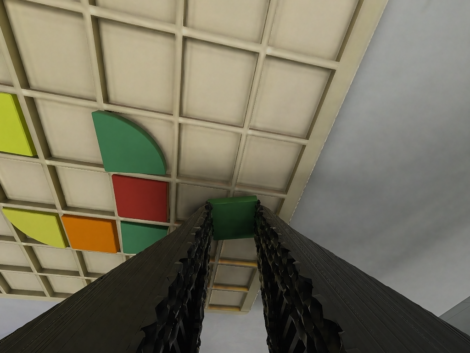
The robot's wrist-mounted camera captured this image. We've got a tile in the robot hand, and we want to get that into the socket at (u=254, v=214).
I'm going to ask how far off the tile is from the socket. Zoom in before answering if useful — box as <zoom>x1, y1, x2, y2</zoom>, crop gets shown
<zoom>180, 140, 350, 310</zoom>
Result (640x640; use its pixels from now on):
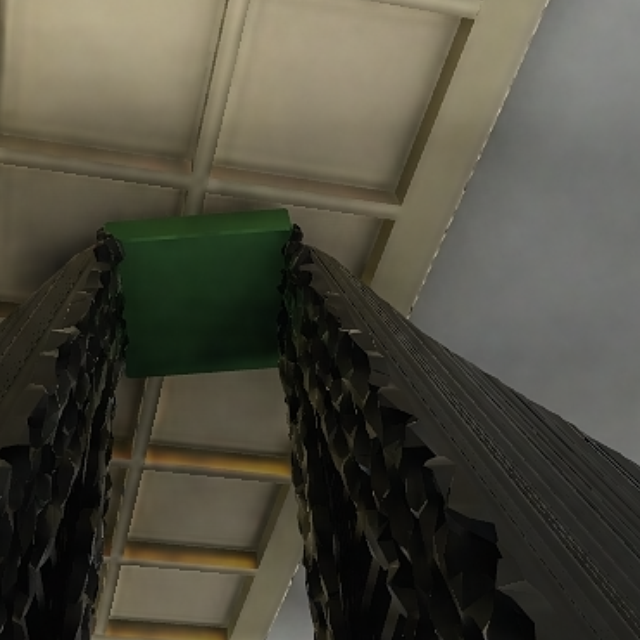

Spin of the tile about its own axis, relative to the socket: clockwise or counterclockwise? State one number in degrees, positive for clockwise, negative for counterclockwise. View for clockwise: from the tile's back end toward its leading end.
-15

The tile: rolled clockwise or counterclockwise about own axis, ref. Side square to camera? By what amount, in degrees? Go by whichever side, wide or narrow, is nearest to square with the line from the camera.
4° counterclockwise

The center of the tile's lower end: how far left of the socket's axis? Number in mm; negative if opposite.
11.2

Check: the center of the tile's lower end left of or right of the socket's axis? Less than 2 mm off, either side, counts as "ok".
Left

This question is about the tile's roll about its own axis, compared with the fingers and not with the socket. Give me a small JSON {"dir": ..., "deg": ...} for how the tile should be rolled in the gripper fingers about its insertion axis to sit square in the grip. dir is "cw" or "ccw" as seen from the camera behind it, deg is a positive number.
{"dir": "cw", "deg": 6}

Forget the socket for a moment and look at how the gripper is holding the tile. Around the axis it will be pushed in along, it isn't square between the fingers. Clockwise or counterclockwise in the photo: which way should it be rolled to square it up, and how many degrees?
clockwise, 6 degrees

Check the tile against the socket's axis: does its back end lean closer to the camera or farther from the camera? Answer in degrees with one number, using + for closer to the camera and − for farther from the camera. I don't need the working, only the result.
0

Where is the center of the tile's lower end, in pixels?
[203, 286]

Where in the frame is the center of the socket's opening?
[278, 282]

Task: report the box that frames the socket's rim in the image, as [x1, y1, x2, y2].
[172, 190, 396, 360]

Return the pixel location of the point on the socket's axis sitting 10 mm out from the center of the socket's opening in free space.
[287, 331]

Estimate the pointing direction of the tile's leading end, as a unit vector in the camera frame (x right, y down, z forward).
[-0.02, -0.47, 0.88]

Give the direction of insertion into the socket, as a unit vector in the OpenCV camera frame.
[-0.02, -0.47, 0.88]

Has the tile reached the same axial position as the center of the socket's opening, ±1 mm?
Yes

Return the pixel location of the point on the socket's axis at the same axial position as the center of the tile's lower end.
[279, 284]

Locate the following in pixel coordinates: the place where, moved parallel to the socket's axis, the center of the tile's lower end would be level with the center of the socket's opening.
[203, 284]
